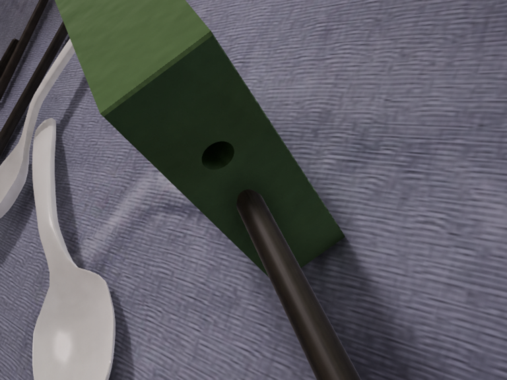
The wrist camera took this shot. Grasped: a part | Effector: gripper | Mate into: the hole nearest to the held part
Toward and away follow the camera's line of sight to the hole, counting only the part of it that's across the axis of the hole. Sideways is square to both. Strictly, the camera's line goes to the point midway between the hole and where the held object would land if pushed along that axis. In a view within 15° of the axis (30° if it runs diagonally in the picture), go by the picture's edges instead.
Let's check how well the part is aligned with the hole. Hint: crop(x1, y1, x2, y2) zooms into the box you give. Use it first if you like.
crop(110, 90, 370, 350)
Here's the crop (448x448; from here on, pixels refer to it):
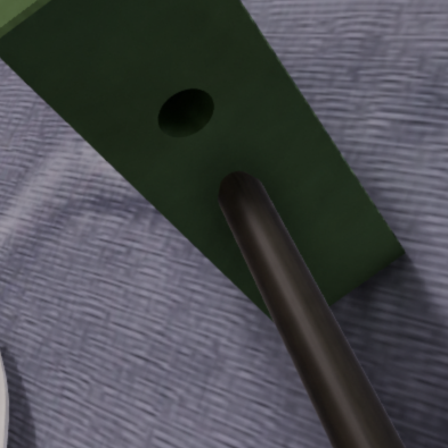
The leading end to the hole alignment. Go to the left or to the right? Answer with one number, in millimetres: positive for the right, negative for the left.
-0.4
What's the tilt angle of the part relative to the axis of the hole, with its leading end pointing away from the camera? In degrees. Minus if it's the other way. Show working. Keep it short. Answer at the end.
If it were straight, the part would be seen about 48° from end-on
It's seen about 47° from end-on
Its rear end leans 48 - 47 = 1° nearer to the camera, so its leading end points further from the camera
Answer: 1
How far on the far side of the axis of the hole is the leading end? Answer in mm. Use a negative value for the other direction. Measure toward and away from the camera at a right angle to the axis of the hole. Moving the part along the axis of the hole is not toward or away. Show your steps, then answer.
Leading end at [235, 183], hole at [186, 113]
Gap along the axis ≈ 9.1 mm
Pushed straight in, it lands at [199, 127]
Its miss has a component of 18.4 px further from the camera
Scale that way ≈ 7.22 px/mm
Offset = 18.4 / 7.22 = 2.5 mm
Answer: 2.5
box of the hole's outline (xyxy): [157, 88, 214, 137]
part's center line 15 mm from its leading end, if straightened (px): [306, 296]
